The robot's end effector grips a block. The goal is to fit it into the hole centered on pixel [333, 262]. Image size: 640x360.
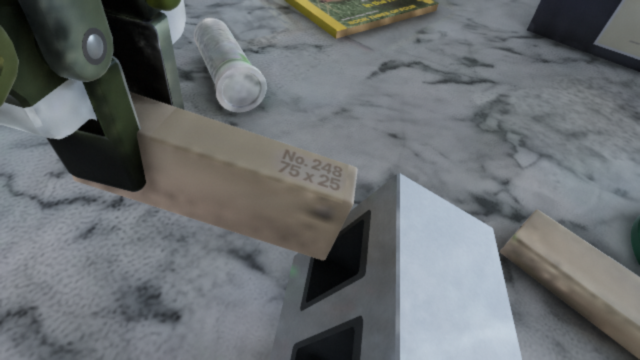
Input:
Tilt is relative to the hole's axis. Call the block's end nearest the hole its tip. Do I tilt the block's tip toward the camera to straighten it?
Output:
No.

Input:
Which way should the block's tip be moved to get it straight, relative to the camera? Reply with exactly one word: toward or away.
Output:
away

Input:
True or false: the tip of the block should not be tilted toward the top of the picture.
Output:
True

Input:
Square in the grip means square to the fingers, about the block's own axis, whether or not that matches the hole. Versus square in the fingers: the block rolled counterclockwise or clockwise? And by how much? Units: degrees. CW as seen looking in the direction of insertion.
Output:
Counterclockwise, 8°

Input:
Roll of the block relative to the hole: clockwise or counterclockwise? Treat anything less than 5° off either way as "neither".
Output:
Counterclockwise

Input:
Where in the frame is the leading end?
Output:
(341, 215)

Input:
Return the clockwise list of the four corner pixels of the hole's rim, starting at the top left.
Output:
(314, 254), (364, 217), (359, 272), (305, 303)

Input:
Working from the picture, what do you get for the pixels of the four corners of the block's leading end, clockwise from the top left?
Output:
(358, 166), (354, 203), (324, 262), (331, 224)

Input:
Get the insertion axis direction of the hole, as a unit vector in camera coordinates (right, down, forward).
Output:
[0.84, 0.45, 0.29]

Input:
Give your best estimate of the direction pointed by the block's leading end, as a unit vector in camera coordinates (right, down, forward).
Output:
[0.95, 0.31, 0.07]

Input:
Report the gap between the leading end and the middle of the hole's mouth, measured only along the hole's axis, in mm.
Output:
3.8 mm

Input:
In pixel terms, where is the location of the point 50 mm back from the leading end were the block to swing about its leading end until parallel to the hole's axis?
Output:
(168, 127)

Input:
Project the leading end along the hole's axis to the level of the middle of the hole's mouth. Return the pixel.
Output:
(352, 221)
